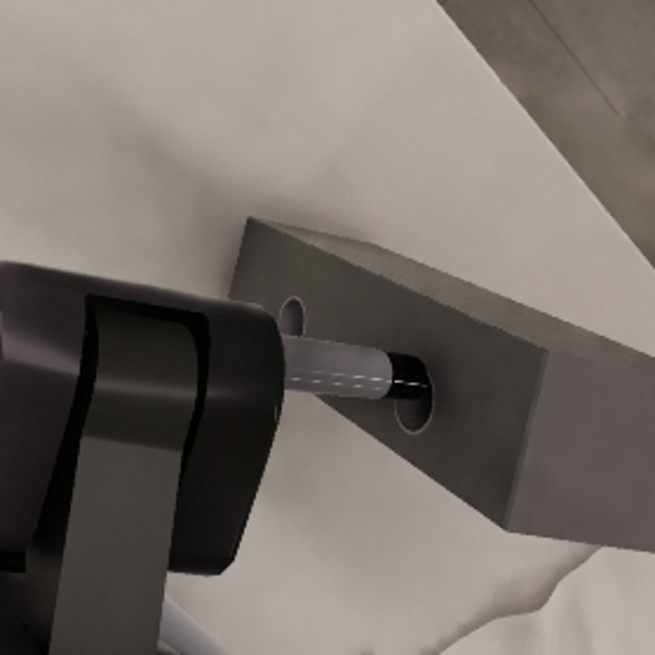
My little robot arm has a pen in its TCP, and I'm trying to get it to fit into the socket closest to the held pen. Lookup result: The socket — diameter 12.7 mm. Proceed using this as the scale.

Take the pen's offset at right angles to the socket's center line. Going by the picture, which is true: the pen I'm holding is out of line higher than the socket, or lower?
higher

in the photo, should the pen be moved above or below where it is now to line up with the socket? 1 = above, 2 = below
2

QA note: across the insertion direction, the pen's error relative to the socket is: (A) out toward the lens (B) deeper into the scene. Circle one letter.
A

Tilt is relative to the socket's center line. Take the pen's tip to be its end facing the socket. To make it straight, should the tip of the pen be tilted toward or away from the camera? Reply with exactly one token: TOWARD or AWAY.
TOWARD

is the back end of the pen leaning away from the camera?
no

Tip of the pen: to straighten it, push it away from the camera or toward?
Toward

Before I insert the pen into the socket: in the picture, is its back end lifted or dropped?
Dropped

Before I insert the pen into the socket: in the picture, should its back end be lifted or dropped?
Lifted

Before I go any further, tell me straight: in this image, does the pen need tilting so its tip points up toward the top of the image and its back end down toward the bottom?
No
